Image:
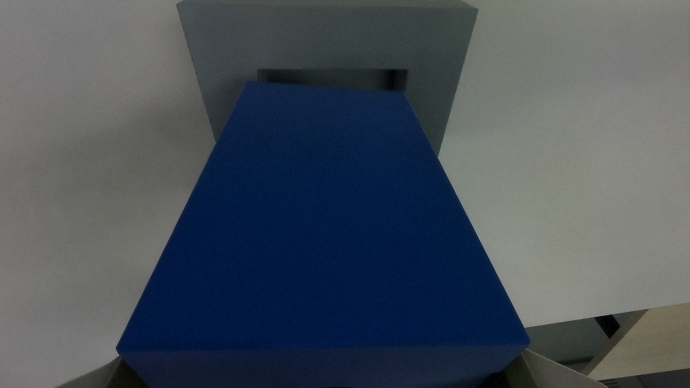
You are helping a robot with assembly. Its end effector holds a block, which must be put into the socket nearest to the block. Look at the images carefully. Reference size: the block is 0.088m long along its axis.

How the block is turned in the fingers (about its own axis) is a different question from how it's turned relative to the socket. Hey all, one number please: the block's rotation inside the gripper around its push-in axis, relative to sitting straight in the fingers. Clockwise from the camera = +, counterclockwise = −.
2°
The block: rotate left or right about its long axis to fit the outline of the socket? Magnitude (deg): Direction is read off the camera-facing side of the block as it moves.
4° left
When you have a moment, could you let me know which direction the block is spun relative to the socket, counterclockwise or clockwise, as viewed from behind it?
Clockwise
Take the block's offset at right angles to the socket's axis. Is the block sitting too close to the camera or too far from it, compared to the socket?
Too close
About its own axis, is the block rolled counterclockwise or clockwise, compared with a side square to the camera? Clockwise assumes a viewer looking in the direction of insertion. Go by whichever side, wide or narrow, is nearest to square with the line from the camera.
clockwise
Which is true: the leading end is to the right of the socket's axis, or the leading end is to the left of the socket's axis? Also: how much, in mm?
3.8 mm left
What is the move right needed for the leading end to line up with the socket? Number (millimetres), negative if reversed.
3.8
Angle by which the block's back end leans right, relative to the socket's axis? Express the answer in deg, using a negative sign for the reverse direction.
0
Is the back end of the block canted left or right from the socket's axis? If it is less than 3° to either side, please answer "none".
none
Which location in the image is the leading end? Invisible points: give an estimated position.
(323, 153)
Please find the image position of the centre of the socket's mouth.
(333, 136)
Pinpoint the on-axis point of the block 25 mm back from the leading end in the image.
(324, 206)
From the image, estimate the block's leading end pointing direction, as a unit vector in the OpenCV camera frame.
[-0.05, -0.65, 0.75]
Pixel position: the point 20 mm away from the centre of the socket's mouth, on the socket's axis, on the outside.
(335, 166)
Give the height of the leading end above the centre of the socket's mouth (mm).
20.9
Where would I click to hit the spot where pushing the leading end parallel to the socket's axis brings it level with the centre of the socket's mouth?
(322, 122)
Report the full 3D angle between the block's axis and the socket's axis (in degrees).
0
